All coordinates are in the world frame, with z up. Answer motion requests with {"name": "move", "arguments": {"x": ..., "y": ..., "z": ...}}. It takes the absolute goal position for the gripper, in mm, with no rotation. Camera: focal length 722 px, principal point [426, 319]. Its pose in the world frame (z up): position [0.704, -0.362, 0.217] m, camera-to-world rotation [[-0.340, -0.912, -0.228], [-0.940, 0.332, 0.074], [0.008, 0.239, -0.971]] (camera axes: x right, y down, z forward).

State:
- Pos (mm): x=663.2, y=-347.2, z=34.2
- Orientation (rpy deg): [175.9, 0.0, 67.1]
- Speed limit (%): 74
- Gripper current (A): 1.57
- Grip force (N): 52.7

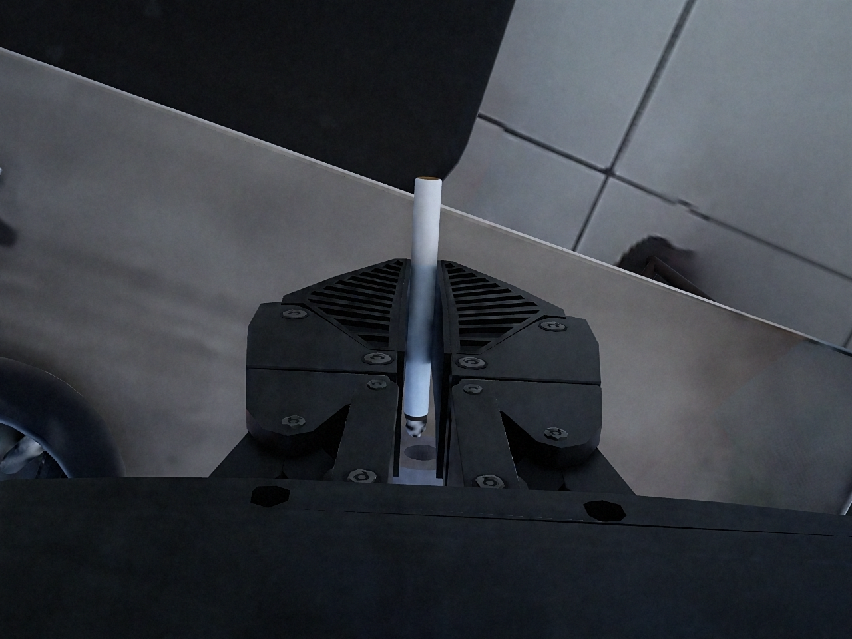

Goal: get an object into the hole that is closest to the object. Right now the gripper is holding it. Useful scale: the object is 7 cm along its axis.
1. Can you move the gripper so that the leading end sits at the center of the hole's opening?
{"name": "move", "arguments": {"x": 656.1, "y": -346.9, "z": 29.8}}

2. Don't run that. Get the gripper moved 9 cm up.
{"name": "move", "arguments": {"x": 663.2, "y": -347.2, "z": 124.2}}

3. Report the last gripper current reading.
1.57 A
